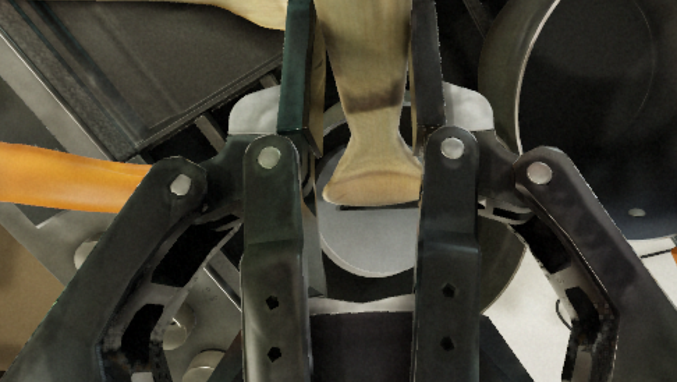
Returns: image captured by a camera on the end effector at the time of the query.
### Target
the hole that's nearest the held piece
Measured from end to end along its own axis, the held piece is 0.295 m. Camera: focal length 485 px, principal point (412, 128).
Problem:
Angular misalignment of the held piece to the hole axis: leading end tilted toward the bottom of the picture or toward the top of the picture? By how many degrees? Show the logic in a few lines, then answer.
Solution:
Leading end at (380, 202)
50 mm back along its center line: (379, 181)
If it were straight, that would be at (396, 183)
The difference has a component of 0.9 px toward the top of the picture
At about 1.74 px/mm, that's 0.9 / 1.74 = 0.5 mm
Its back end leans asin(0.5 / 50) = 1° that way, so its leading end points toward the bottom of the picture
Answer: 1° down
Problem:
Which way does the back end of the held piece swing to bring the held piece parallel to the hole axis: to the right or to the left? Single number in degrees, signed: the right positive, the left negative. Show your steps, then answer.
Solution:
Leading end at (380, 202)
50 mm back along its center line: (379, 181)
If it were straight, that would be at (396, 183)
The difference has a component of 16.7 px to the left
At about 1.76 px/mm, that's 16.7 / 1.76 = 9.5 mm
Its back end leans asin(9.5 / 50) = 11° that way, so its leading end points to the right
Answer: +11
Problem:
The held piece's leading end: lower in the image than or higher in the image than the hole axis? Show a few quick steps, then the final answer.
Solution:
Leading end at (380, 202), hole at (382, 202)
Gap along the axis ≈ 12.7 mm
Pushed straight in, it lands at (377, 206)
Its miss has a component of 3.7 px toward the bottom of the picture
Scale that way ≈ 1.46 px/mm
Offset = 3.7 / 1.46 = 2.5 mm
Answer: lower
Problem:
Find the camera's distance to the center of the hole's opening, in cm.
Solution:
33.5 cm
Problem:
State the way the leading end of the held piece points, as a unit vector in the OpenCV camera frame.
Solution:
[-0.04, 0.37, 0.93]
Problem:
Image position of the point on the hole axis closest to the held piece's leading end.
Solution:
(386, 198)
